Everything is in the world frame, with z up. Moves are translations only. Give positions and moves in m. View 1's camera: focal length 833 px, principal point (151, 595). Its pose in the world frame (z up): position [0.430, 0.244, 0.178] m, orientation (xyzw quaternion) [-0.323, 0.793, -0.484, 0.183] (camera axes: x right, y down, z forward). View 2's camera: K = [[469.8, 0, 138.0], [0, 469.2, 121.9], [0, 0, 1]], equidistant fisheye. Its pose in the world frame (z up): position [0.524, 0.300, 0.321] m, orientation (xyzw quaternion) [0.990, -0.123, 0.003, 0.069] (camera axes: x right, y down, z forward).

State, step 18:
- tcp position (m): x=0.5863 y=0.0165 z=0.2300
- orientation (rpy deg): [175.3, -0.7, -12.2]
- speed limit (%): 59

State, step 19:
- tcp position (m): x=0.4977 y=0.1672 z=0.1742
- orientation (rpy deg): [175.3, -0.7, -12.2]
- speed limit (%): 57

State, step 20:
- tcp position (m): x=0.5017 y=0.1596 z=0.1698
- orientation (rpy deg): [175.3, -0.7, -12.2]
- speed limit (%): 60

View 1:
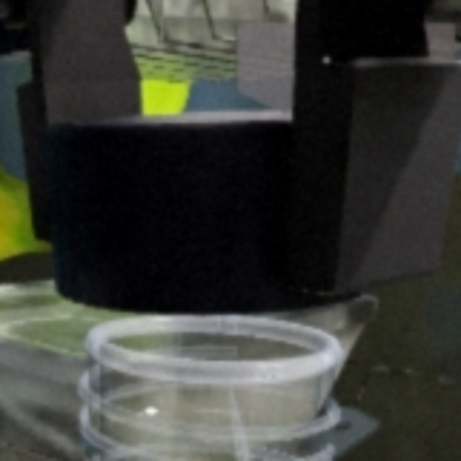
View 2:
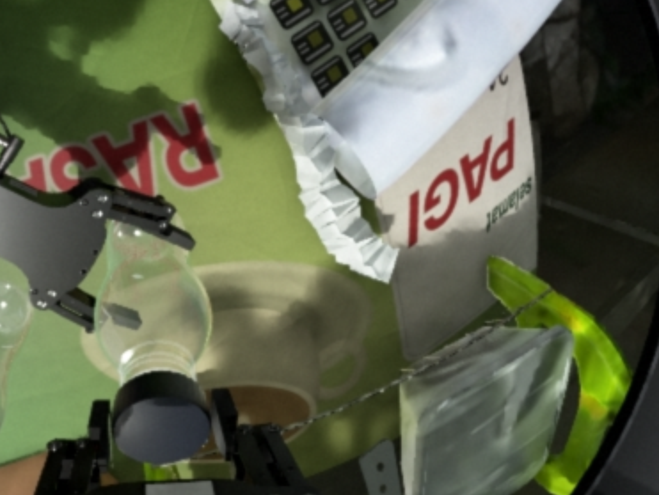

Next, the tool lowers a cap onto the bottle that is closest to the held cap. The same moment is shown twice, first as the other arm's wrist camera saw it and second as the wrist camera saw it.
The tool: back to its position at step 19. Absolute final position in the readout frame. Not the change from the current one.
x=0.4977 y=0.1672 z=0.1742
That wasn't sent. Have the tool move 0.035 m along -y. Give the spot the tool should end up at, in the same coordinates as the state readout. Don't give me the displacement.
x=0.5017 y=0.1246 z=0.1698
